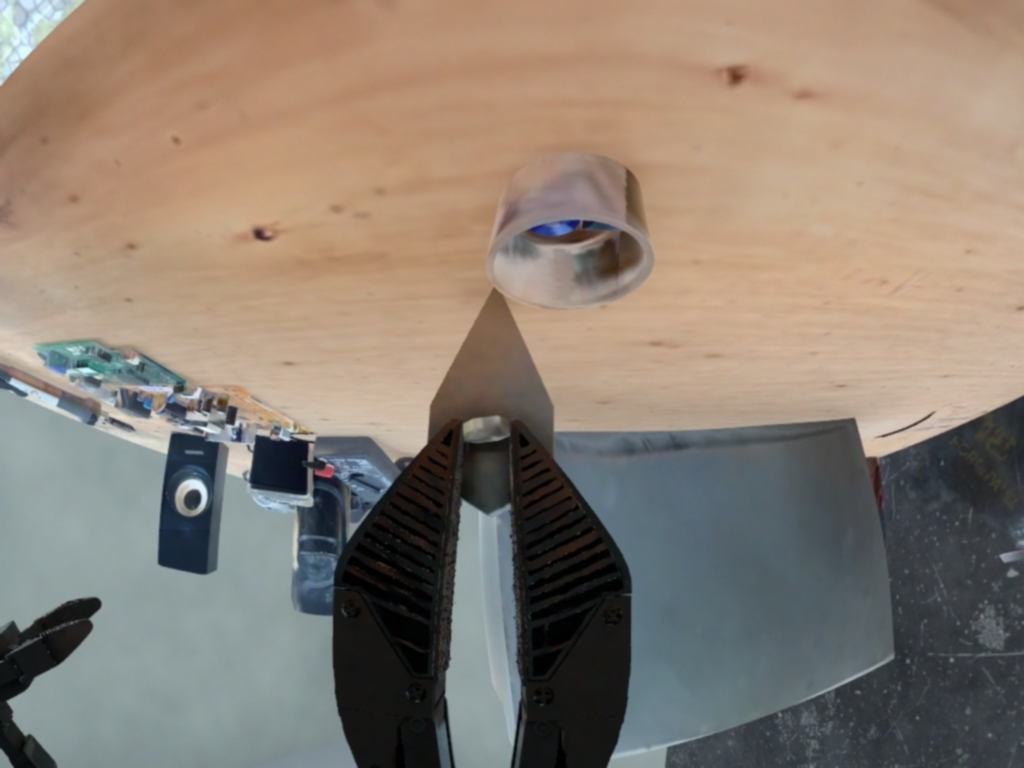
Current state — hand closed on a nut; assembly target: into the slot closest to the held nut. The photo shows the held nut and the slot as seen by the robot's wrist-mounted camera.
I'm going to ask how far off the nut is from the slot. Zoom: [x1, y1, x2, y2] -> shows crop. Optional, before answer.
[430, 370, 530, 470]
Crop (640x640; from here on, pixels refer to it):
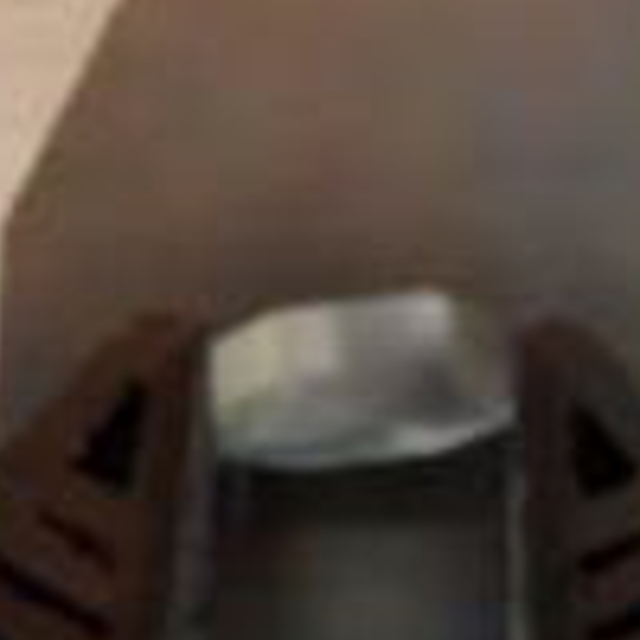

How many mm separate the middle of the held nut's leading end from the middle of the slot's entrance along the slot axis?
Hard to tell from nearly end-on: about 6 to 21 mm. A look from the side would settle it.

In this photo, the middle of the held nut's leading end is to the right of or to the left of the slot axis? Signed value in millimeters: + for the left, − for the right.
0.3
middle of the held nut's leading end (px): (363, 406)

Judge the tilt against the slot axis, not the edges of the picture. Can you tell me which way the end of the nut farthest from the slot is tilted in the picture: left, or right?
Right

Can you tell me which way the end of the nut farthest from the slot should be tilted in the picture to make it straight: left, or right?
Left

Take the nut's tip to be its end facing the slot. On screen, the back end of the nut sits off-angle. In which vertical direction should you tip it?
Up

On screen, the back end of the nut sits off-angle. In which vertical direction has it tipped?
Down

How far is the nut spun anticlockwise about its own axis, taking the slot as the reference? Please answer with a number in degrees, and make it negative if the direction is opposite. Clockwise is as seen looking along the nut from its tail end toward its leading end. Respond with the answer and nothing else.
9

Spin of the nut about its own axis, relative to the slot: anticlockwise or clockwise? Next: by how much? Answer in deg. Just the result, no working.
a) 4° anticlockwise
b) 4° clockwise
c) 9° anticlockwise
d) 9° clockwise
c
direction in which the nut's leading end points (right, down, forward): [-0.03, 0.29, 0.96]
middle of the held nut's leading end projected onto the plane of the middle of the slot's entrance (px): (378, 448)

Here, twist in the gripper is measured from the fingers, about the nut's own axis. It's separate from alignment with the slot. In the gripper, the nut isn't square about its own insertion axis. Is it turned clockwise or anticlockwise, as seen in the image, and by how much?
anticlockwise, 9°

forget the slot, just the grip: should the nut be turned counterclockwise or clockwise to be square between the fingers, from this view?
clockwise
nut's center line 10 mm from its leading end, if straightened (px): (343, 352)
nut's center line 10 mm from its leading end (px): (358, 364)
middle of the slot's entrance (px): (383, 455)
